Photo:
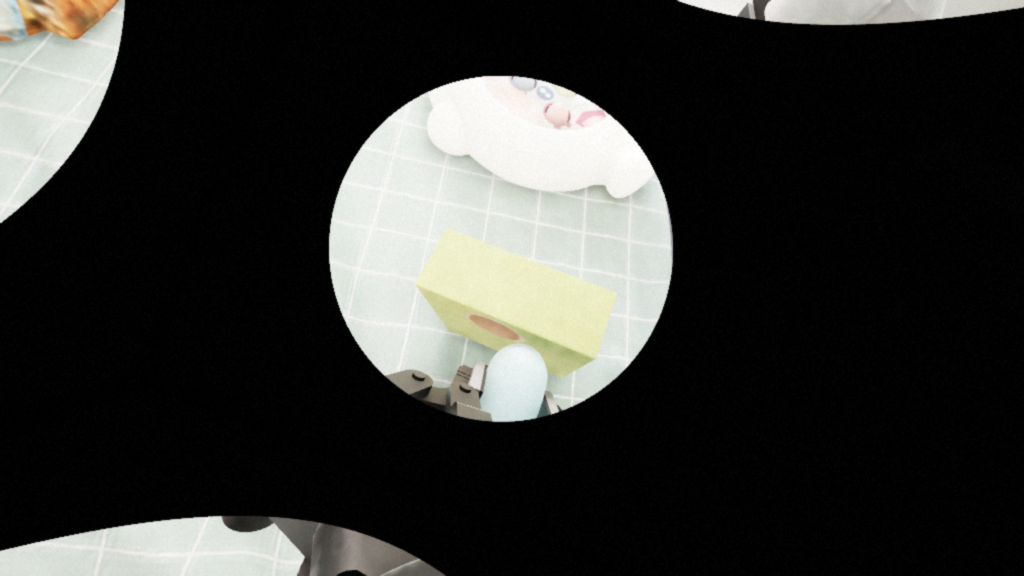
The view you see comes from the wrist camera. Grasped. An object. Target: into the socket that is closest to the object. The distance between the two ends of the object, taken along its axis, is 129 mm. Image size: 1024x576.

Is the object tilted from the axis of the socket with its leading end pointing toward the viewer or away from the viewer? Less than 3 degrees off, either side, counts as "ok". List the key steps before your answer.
If it were straight, the object would be seen about 79° from end-on
It's seen about 75° from end-on
Its rear end leans 79 - 75 = 4° toward the viewer, so its leading end points away from the viewer
Answer: away
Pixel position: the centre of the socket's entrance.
(494, 327)
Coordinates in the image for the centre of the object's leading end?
(527, 345)
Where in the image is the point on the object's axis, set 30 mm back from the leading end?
(507, 402)
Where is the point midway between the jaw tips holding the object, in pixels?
(506, 397)
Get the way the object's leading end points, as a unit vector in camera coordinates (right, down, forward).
[0.34, -0.85, 0.40]
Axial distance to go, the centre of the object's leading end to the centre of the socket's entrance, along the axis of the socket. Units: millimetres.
4.1 mm
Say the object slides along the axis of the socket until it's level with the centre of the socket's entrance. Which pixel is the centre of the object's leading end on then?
(530, 338)
